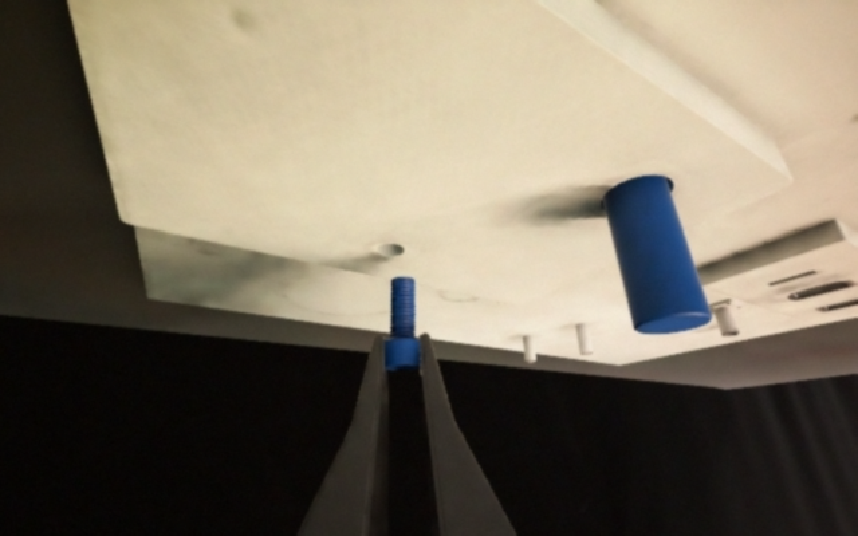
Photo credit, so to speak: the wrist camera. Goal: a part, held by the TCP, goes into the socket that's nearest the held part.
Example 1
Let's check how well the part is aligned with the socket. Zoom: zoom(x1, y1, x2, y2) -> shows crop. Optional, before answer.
zoom(350, 220, 520, 390)
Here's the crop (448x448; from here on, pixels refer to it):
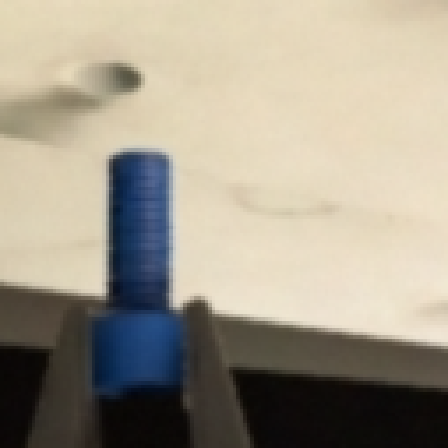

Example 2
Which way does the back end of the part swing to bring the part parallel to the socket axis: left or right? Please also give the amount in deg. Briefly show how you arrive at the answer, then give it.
Leading end at (140, 160)
20 mm back along its center line: (139, 322)
If it were straight, that would be at (137, 319)
The difference has a component of 1.9 px right
At about 8.6 px/mm, that's 1.9 / 8.6 = 0.2 mm
Its back end leans asin(0.2 / 20) = 1° that way, so its leading end points left
So: 1 degree left

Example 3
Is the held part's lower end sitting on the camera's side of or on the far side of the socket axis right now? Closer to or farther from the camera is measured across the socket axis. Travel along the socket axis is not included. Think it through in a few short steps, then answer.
Leading end at (140, 160), socket at (106, 80)
Gap along the axis ≈ 10.0 mm
Pushed straight in, it lands at (141, 89)
Its miss has a component of 7.9 px away from the camera
Scale that way ≈ 3.64 px/mm
Offset = 7.9 / 3.64 = 2.2 mm
So: Far side

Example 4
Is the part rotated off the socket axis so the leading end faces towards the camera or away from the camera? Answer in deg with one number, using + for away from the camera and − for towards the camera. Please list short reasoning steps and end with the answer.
If it were straight, the part would be seen about 67° from end-on
It's seen about 70° from end-on
Its back end leans 70 - 67 = 3° away from the camera, so its leading end points towards the camera
So: -3

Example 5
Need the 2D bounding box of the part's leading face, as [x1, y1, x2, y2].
[108, 150, 172, 171]

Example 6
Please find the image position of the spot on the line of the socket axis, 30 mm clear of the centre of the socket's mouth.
(98, 314)

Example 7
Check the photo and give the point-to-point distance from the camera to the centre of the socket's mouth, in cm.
13.1 cm

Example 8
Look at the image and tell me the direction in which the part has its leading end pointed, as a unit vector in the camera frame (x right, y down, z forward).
[-0.02, -0.93, 0.36]

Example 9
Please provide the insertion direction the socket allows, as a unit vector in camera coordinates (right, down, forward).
[-0.01, -0.90, 0.43]
